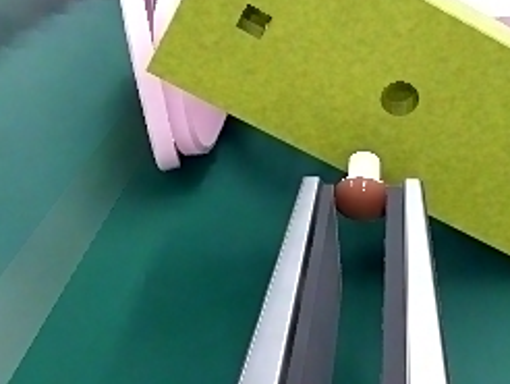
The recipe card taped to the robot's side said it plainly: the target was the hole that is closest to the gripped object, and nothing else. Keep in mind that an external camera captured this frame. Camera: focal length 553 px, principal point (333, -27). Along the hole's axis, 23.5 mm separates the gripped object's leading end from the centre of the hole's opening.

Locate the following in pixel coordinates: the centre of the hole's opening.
(399, 99)

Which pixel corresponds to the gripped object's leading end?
(364, 162)

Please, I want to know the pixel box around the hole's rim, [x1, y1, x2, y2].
[380, 81, 418, 115]

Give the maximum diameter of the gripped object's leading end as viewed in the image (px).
31 px

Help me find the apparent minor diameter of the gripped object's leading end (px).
21 px

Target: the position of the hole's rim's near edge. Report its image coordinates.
(398, 81)

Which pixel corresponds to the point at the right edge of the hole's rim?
(419, 97)

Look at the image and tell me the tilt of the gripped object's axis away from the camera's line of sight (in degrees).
49°

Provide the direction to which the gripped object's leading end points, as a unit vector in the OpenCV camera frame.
[0.10, -0.50, 0.86]

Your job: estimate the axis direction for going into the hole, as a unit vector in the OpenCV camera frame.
[0.03, -0.28, 0.96]

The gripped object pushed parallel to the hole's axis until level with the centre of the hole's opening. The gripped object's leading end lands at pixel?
(362, 107)

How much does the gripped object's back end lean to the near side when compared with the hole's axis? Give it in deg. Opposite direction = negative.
-13

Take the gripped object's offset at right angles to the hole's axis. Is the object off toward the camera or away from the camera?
away from the camera

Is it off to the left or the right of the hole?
left

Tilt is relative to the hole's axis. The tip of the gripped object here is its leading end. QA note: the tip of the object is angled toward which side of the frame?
Right

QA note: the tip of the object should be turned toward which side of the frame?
Left

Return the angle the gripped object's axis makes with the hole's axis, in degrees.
14°
